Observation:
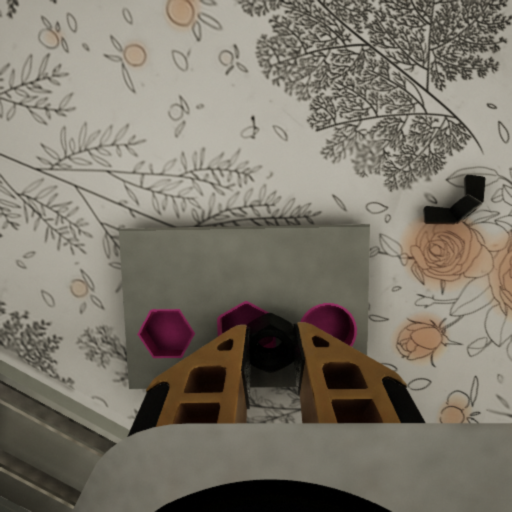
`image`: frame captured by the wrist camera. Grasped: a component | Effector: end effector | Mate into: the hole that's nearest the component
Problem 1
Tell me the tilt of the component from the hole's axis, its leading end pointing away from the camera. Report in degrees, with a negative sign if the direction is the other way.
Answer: -11

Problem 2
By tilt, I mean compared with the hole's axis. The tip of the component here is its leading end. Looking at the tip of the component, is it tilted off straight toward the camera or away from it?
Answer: Toward
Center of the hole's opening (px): (246, 332)
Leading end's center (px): (269, 334)
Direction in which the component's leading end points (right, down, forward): [0.01, -0.30, 0.95]
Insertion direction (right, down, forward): [0.01, -0.11, 0.99]
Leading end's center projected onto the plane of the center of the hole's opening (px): (269, 331)
